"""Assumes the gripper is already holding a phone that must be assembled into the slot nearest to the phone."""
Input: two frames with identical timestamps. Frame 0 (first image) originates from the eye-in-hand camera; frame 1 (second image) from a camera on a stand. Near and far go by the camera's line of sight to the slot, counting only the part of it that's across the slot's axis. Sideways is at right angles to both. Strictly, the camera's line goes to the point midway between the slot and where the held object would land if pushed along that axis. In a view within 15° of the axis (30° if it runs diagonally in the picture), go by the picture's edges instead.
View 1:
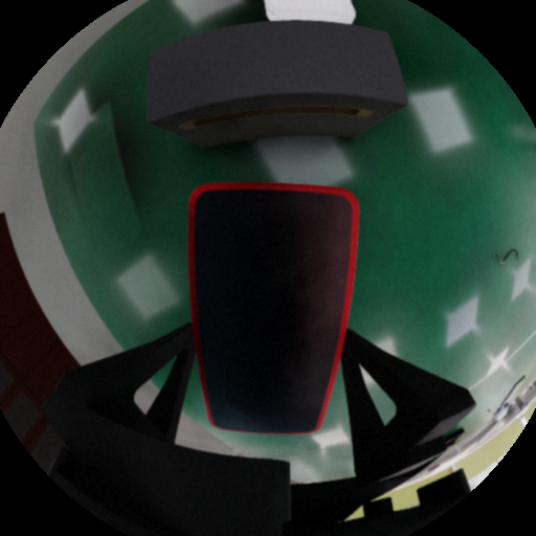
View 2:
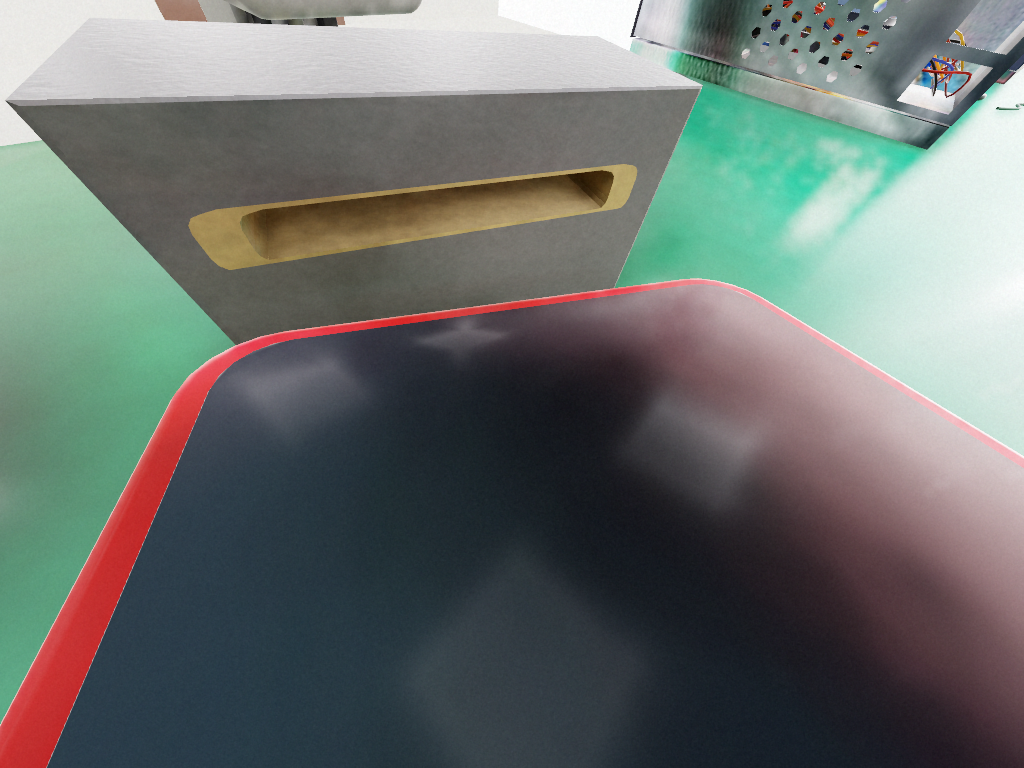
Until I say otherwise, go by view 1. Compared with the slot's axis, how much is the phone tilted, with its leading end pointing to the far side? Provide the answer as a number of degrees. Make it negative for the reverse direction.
11
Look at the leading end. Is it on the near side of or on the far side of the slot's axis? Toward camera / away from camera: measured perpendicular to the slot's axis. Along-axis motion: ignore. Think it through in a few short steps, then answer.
View 1: leading end at (274, 183), slot at (275, 111)
View 2: leading end at (514, 318), slot at (460, 209)
Let g be the gap along the axis, d the offset away from view 1's camera, and s the offset to the right in view 1
s ≈ -3.5 mm
In view 1 it looks 34.2 mm out along the axis: 0.93 g + 0.37 d + 0.01 s = 34.2
In view 2 it looks -2.0 mm across the axis (right is positive): -0.51 d + 0.86 s = -2.0
Solving: g = 37.6 mm, d = -2.0 mm
=> Near side
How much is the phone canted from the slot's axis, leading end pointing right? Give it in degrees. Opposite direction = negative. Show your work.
Leading end at (274, 183)
50 mm back along its center line: (270, 286)
If it were straight, that would be at (281, 280)
The difference has a component of 10.2 px left
At about 1.95 px/mm, that's 10.2 / 1.95 = 5.2 mm
Its back end leans asin(5.2 / 50) = 6° that way, so its leading end points right
=> 6
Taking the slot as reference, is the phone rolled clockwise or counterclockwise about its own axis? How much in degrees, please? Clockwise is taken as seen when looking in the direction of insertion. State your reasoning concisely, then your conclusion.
Across its leading end, its midline runs from (200, 184) to (348, 189)
Matched to the slot, that would run from (201, 185) to (349, 189)
So it's rolled about 2° clockwise
=> Clockwise, 2 deg
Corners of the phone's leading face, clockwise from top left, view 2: (240, 330), (702, 272), (683, 310), (271, 377)
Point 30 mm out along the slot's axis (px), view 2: (513, 293)
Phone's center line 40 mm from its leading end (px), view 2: (674, 585)
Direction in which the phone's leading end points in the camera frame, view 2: [-0.32, -0.68, 0.66]
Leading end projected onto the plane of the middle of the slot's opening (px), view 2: (444, 203)
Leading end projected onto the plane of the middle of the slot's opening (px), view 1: (267, 110)
